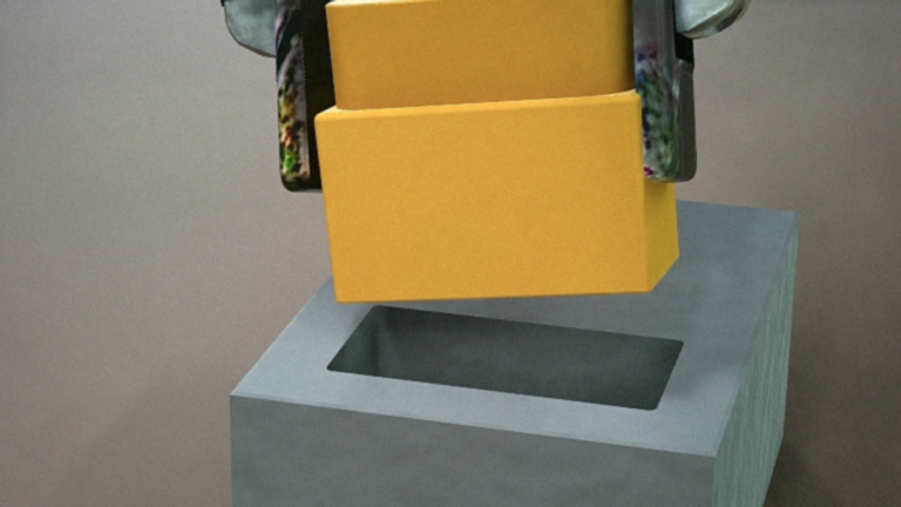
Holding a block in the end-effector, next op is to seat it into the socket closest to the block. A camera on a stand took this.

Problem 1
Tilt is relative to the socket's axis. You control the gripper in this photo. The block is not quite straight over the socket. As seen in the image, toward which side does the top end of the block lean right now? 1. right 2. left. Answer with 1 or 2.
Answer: 2
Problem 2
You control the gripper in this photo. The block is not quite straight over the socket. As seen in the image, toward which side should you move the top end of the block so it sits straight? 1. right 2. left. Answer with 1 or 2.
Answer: 1
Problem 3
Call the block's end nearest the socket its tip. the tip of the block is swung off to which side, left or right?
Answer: right
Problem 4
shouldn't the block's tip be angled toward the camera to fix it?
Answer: no
